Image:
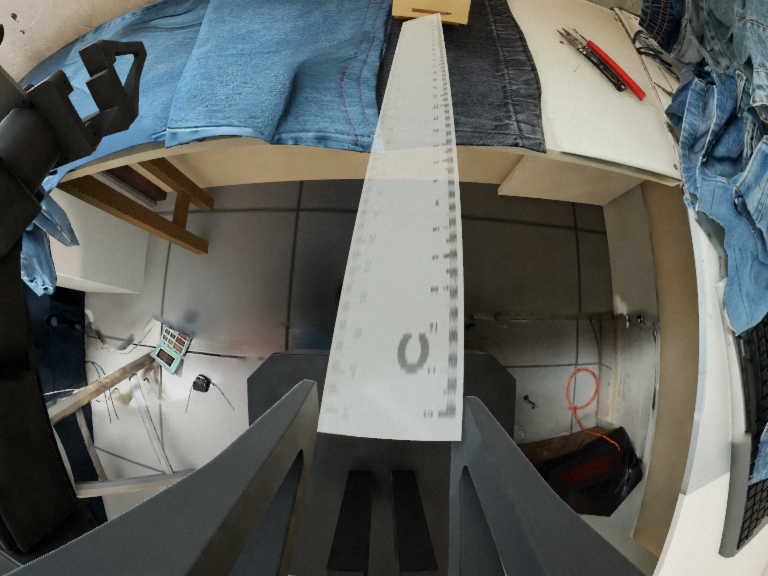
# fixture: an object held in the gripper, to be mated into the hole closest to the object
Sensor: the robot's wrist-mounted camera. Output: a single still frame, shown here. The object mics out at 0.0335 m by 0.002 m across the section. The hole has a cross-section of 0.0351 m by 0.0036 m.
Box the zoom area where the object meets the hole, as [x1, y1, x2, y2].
[370, 0, 490, 120]
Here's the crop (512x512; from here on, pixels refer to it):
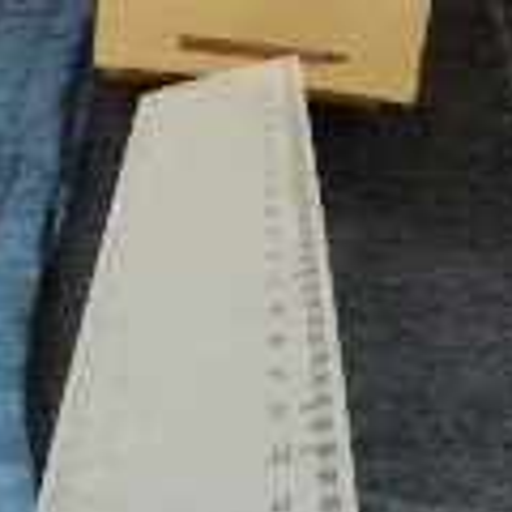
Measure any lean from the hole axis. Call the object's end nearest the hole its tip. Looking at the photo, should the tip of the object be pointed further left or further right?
It should be pointed further left.
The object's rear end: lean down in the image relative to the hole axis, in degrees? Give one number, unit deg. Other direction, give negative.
5.3
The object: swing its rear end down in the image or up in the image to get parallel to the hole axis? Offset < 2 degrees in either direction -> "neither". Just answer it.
Up
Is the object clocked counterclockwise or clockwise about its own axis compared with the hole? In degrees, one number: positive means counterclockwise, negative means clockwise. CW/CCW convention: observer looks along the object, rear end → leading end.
24.1
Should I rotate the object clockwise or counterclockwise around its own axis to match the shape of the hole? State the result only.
Clockwise
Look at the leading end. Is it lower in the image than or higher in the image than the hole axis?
Lower
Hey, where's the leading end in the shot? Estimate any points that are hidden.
[220, 77]
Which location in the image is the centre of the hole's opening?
[262, 51]
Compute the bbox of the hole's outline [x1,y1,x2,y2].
[177, 34, 348, 65]
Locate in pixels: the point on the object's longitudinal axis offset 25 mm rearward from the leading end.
[218, 104]
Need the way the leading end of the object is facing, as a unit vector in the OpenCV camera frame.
[0.10, -0.86, 0.51]
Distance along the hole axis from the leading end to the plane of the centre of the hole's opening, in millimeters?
Hard to tell when looking along the axis: probably 0 to 14 mm. A look from the side would settle it.
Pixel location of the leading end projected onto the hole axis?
[264, 54]
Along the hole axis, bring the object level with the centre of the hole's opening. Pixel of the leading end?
[219, 73]
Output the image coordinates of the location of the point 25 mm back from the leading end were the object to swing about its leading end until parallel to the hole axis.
[223, 94]
